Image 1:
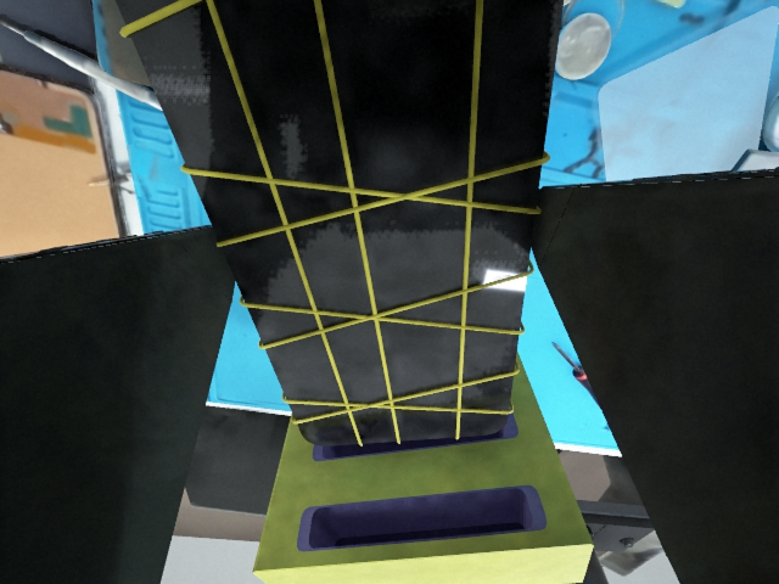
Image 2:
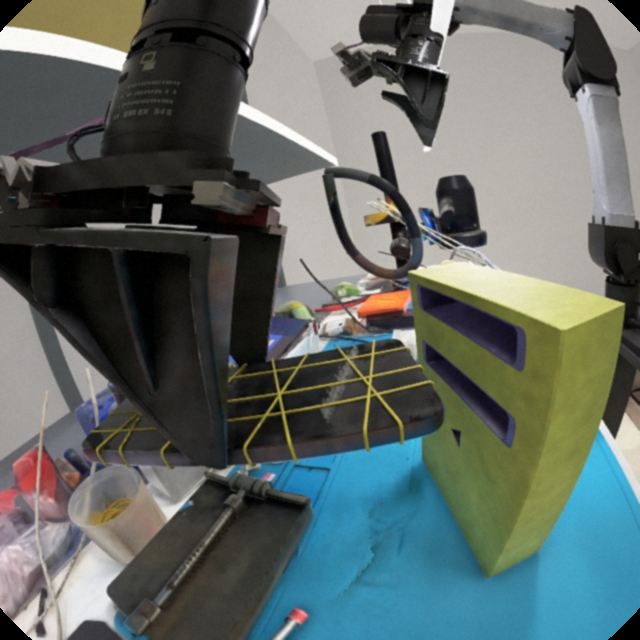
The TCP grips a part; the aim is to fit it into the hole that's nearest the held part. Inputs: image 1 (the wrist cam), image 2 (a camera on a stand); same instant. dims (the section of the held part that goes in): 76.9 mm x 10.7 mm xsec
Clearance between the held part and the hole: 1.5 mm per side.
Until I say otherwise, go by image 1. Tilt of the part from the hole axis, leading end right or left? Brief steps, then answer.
Leading end at (405, 433)
50 mm back along its center line: (391, 337)
If it were straight, that would be at (375, 339)
The difference has a component of 16.0 px right
At about 3.34 px/mm, that's 16.0 / 3.34 = 4.8 mm
Its tail end leans asin(4.8 / 50) = 6° that way, so its leading end points left
Answer: Left

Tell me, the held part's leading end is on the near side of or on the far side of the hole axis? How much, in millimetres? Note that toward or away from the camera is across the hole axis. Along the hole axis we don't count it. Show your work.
Image 1: leading end at (405, 433), hole at (411, 434)
Image 2: leading end at (422, 372), hole at (459, 383)
Let g be the gap along the axis, d the offset away from image 1's camera, and s the offset to the right in image 1
s ≈ -2.3 mm
In image 1 it looks 0.9 mm out along the axis: 0.55 g + 0.84 d + 0.01 s = 0.9
In image 2 it looks 14.2 mm out along the axis: 0.91 g + 0.16 d + 0.39 s = 14.2
Solving: g = 18.5 mm, d = -11.0 mm
Answer: Near side, 11.0 mm

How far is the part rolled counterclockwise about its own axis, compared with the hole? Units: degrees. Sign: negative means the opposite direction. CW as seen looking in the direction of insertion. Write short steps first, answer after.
Across its leading end, its midline runs from (323, 439) to (488, 427)
Matched to the hole, that would run from (323, 438) to (488, 428)
So it's rolled about 0°
Answer: 0
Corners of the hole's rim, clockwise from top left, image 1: (325, 431), (500, 409), (509, 437), (321, 459)
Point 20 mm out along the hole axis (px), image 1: (402, 406)
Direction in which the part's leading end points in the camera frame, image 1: [0.11, 0.80, 0.58]
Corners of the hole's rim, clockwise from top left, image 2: (425, 341), (510, 415), (505, 443), (426, 362)
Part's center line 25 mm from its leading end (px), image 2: (367, 384)
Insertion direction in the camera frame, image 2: [0.98, -0.22, 0.03]
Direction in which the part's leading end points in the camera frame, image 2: [0.98, -0.19, -0.06]
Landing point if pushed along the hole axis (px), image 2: (458, 361)
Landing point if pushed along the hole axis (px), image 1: (413, 459)

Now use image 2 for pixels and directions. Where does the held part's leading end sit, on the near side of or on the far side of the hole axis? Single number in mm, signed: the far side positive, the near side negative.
-6.1

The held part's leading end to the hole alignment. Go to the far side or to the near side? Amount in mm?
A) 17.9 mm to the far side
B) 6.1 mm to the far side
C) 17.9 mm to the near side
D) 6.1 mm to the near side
B
